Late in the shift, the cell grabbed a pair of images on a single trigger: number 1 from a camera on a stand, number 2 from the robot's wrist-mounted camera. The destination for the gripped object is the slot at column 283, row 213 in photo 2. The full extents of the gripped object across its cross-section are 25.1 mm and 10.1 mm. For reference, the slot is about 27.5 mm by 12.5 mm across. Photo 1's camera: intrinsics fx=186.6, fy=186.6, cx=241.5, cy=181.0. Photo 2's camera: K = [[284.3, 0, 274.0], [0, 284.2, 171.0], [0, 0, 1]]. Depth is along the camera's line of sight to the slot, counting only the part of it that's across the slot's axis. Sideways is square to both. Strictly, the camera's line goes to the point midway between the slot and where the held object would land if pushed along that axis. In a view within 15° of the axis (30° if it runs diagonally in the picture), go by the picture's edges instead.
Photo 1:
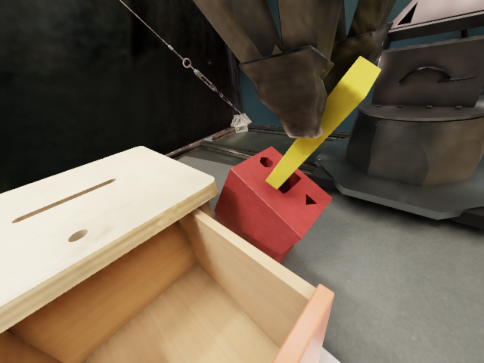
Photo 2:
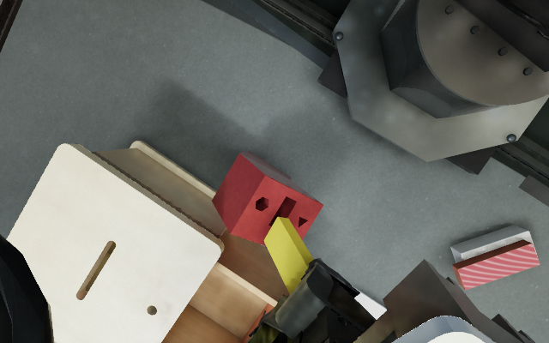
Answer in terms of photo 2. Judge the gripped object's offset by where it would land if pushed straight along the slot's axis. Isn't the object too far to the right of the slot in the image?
No

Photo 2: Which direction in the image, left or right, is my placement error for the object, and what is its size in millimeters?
Left, 13 mm

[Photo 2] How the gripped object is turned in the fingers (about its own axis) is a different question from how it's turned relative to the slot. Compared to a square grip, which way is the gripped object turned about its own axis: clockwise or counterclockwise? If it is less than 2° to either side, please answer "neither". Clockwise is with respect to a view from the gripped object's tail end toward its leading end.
Counterclockwise

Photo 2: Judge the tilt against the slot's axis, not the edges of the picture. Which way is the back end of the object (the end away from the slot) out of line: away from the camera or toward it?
Away from the camera

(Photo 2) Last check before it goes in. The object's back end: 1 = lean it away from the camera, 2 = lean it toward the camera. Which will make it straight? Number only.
2

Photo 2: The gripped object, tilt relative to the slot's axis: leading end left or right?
Right

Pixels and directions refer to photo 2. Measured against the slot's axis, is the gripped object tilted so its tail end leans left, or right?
Left

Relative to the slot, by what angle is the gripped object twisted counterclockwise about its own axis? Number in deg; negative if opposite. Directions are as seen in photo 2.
+11

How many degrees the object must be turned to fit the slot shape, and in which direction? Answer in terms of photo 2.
11° clockwise

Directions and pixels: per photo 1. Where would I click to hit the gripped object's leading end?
[279, 174]

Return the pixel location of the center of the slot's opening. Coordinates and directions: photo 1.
[287, 180]

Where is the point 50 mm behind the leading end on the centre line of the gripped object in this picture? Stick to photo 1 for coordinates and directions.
[321, 123]

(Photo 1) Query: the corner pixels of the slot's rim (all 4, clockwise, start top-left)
[271, 182], [290, 168], [301, 178], [284, 194]

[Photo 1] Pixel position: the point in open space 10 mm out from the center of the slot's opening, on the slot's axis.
[293, 172]

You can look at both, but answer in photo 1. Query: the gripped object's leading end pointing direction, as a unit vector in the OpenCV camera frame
[-0.22, 0.44, 0.87]

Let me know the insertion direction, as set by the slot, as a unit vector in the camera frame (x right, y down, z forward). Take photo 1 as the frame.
[-0.30, 0.61, 0.73]

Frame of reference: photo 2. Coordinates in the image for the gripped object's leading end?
[275, 228]

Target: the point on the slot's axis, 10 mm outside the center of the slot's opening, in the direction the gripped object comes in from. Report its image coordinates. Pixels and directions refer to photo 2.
[288, 219]

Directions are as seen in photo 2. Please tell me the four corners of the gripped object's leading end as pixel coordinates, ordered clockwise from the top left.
[277, 215], [288, 217], [273, 241], [263, 240]

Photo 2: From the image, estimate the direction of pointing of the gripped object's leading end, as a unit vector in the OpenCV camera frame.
[-0.38, -0.53, 0.76]

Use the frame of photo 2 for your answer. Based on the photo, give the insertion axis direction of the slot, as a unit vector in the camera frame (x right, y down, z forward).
[-0.42, -0.33, 0.85]

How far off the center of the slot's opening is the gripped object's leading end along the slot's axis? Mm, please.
9 mm

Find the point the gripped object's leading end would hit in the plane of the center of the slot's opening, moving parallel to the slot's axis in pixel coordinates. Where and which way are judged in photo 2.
[270, 223]

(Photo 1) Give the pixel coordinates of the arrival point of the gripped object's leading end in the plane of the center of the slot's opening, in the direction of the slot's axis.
[273, 182]
